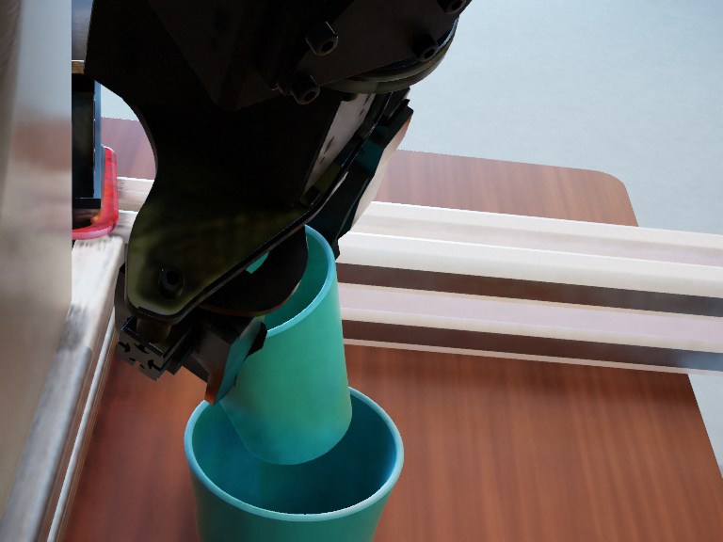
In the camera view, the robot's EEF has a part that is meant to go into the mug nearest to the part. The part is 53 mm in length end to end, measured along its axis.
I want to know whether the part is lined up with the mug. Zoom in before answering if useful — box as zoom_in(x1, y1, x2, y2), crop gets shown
zoom_in(160, 182, 520, 542)
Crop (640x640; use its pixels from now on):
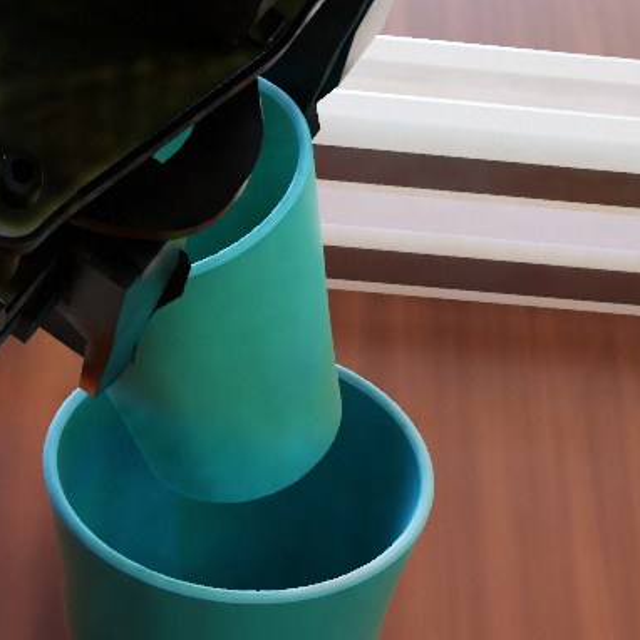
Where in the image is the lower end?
x=243, y=425
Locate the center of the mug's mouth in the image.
x=240, y=459
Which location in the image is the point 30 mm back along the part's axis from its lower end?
x=195, y=287
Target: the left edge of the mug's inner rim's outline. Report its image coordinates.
x=57, y=438
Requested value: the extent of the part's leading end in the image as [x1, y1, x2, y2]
[144, 348, 342, 506]
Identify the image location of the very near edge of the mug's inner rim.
x=225, y=587
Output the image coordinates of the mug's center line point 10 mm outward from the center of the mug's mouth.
x=246, y=407
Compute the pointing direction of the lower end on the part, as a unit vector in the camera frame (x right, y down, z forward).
[0.18, 0.72, 0.67]
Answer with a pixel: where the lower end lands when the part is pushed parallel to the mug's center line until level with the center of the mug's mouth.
x=238, y=460
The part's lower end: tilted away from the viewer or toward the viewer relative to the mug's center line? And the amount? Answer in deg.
Away, 11°
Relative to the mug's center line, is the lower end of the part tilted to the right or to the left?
Right
